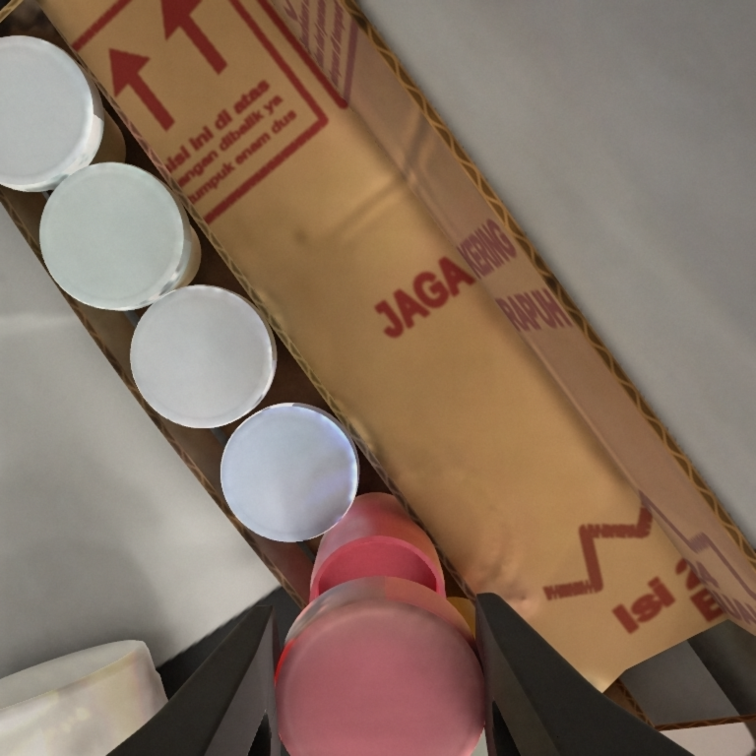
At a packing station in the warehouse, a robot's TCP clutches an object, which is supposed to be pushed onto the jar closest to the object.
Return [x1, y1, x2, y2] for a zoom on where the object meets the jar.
[180, 430, 500, 750]
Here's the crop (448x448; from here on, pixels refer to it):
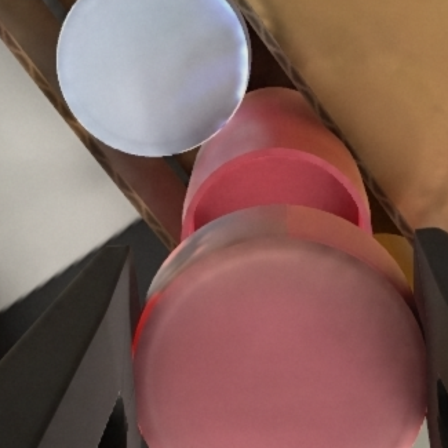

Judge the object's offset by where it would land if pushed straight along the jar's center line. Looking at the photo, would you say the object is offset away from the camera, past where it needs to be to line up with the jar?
Yes

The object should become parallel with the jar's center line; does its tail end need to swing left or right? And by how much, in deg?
right, 0.3°

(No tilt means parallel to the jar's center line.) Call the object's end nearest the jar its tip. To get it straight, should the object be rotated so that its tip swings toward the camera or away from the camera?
Away from the camera

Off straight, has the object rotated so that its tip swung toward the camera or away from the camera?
Toward the camera
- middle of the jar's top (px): (277, 242)
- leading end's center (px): (279, 339)
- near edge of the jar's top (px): (274, 147)
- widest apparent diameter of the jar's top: 193 px
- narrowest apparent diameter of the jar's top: 187 px
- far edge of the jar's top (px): (279, 337)
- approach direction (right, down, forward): [-0.01, -0.05, 1.00]
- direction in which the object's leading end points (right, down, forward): [-0.01, -0.11, 0.99]
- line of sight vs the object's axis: 27.1°
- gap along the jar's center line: 0.0239 m
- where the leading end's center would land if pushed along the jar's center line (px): (277, 260)
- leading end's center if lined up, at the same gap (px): (279, 318)
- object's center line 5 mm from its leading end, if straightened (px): (280, 360)
